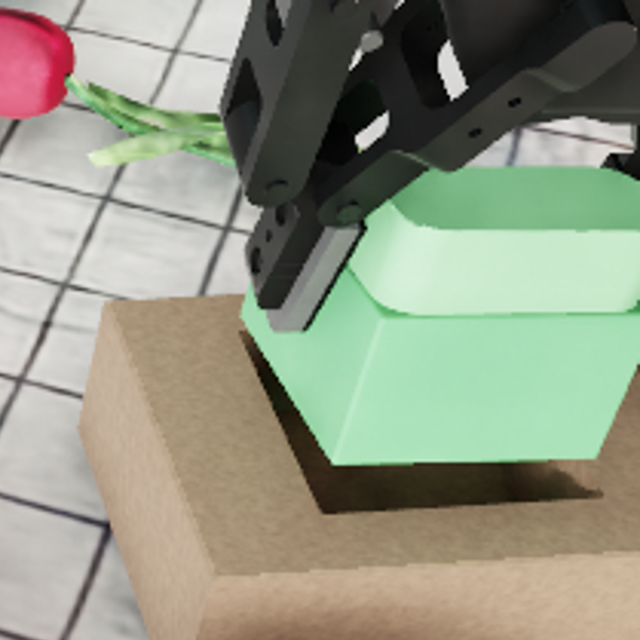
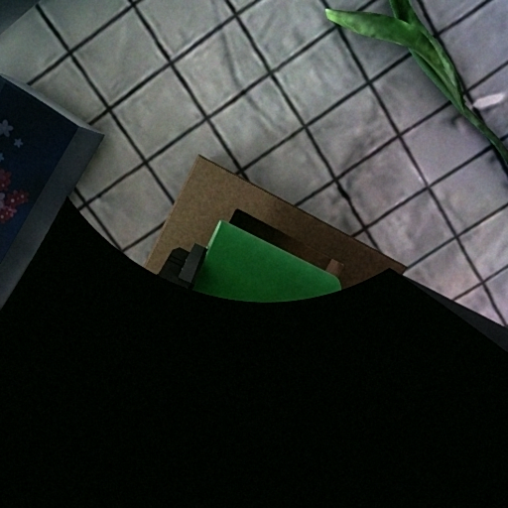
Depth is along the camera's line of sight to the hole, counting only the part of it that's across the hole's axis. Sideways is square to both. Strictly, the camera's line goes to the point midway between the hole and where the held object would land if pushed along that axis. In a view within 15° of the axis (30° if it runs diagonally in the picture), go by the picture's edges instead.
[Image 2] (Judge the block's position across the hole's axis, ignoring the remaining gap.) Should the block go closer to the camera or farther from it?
Closer

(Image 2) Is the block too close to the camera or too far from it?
Too far

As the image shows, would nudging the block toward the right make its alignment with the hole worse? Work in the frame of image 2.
No

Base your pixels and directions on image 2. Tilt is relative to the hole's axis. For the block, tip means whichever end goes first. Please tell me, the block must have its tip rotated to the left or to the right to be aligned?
To the right.

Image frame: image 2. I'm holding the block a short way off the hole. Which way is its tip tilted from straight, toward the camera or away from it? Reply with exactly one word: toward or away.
away

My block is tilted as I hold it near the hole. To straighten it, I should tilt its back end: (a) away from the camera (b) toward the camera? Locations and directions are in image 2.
a

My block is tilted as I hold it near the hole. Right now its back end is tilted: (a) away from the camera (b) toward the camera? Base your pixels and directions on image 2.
b
